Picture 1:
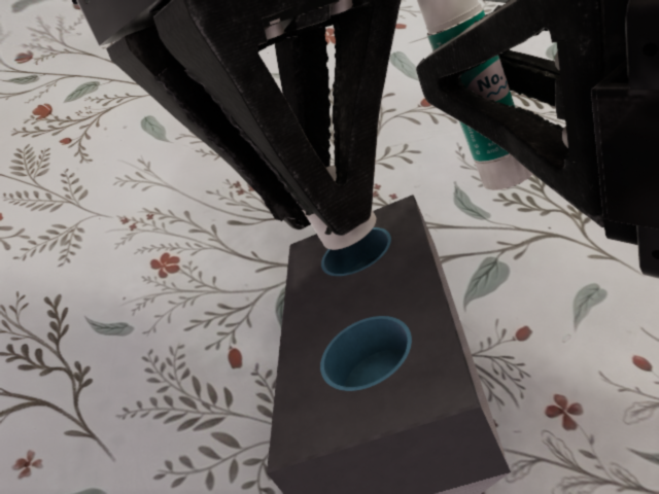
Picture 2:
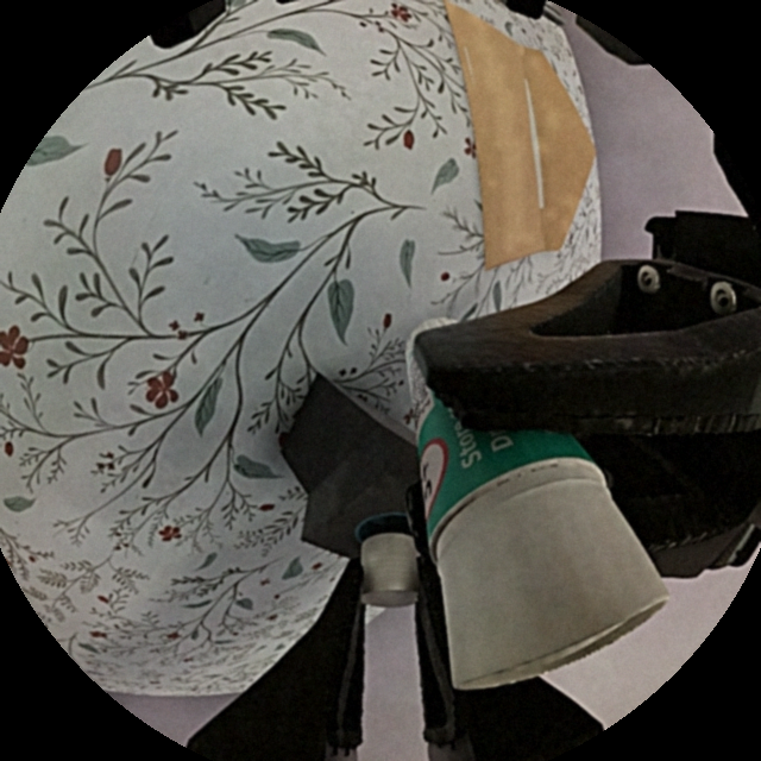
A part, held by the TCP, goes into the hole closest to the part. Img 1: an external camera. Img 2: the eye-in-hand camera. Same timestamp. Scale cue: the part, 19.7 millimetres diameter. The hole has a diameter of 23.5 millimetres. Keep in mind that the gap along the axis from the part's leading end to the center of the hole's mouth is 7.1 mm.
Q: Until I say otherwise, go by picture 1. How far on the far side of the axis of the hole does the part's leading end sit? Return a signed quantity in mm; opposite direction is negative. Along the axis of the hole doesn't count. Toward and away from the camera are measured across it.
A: 1
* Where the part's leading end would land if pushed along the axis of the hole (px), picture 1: (358, 247)
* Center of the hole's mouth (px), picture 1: (355, 250)
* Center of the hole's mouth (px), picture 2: (390, 533)

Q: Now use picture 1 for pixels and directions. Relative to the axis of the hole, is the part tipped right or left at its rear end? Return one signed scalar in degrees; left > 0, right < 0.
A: 3

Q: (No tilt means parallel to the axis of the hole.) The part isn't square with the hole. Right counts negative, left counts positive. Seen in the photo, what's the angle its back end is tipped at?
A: 3°
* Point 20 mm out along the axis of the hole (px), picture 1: (330, 202)
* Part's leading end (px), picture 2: (390, 546)
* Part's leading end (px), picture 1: (349, 230)
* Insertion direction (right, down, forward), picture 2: [-0.05, -0.45, 0.89]
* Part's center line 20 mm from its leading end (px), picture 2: (391, 598)

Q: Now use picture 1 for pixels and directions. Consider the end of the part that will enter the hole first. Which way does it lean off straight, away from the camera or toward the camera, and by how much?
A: Toward the camera, 2°
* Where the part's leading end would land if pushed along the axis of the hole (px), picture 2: (389, 530)

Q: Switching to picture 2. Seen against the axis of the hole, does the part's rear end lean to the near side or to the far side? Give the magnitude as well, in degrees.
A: Far side, 1°

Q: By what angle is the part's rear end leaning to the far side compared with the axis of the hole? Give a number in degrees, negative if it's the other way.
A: 1
